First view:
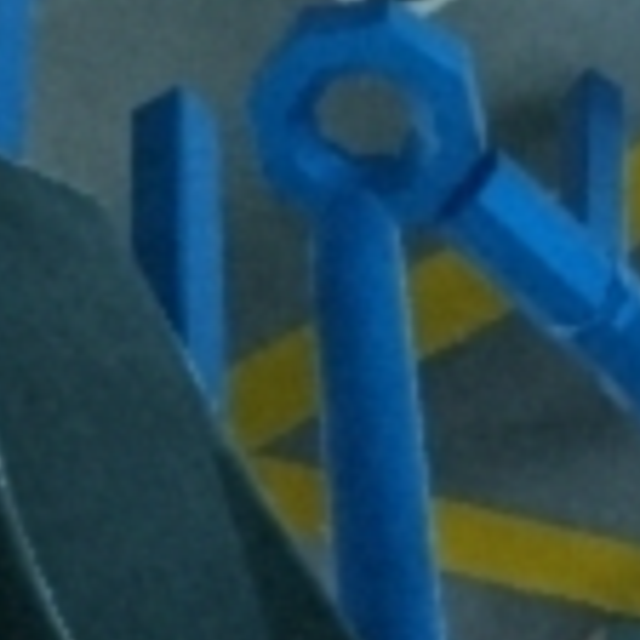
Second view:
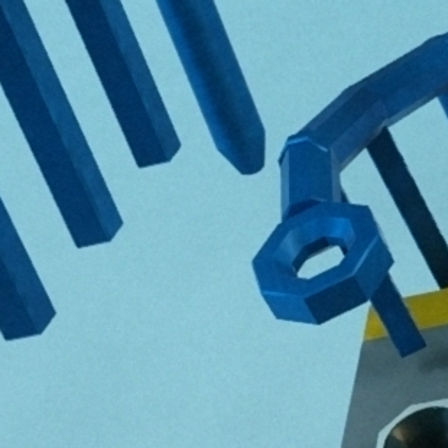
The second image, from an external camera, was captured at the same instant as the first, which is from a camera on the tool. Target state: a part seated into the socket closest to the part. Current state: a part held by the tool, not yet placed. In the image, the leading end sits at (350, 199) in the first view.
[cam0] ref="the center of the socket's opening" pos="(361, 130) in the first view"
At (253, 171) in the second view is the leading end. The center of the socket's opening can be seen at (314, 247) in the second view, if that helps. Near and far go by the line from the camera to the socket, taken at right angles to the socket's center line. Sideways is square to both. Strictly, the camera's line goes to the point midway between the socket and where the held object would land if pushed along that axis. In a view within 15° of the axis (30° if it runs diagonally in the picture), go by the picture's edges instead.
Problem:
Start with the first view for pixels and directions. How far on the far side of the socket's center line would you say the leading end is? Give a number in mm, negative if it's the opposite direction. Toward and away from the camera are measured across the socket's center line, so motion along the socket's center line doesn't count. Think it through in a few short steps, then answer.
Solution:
The first view: leading end at (350, 199), socket at (361, 130)
The second view: leading end at (253, 171), socket at (314, 247)
Let g be the gap along the axis, d the offset away from the first view's camera, and s the offset to the right in the first view
s ≈ 0.1 mm
In the first view it looks 4.6 mm out along the axis: 0.45 g + 0.89 d = 4.6
In the second view it looks 11.0 mm out along the axis: 0.82 g + 0.18 d + 0.54 s = 11.0
Solving: g = 13.7 mm, d = -1.8 mm
So: -1.8
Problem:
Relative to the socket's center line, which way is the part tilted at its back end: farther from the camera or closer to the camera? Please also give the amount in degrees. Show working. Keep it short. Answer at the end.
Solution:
If it were straight, the part would be seen about 28° from end-on
It's seen about 41° from end-on
Its back end leans 41 - 28 = 13° farther from the camera, so its leading end points closer to the camera
So: 13° farther
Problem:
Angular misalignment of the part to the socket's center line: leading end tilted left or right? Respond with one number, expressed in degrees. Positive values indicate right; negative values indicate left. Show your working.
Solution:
Leading end at (350, 199)
30 mm back along its center line: (381, 546)
If it were straight, that would be at (308, 446)
The difference has a component of 89.4 px right
At about 17.63 px/mm, that's 89.4 / 17.63 = 5.1 mm
Its back end leans asin(5.1 / 30) = 10° that way, so its leading end points left
So: -10
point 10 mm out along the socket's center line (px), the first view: (350, 196)
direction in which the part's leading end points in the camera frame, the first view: [0.02, -0.50, 0.87]
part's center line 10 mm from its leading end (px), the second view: (221, 90)
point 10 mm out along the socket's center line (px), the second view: (278, 185)
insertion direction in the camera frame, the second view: [0.32, 0.61, 0.72]
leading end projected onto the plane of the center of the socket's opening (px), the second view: (303, 256)
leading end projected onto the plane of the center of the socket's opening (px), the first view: (365, 109)
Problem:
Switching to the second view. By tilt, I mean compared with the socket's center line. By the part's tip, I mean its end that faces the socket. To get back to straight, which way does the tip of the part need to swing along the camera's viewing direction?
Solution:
Away from the camera
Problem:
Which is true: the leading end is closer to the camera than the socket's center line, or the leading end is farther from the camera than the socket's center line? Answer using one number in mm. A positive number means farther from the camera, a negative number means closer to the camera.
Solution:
-0.5
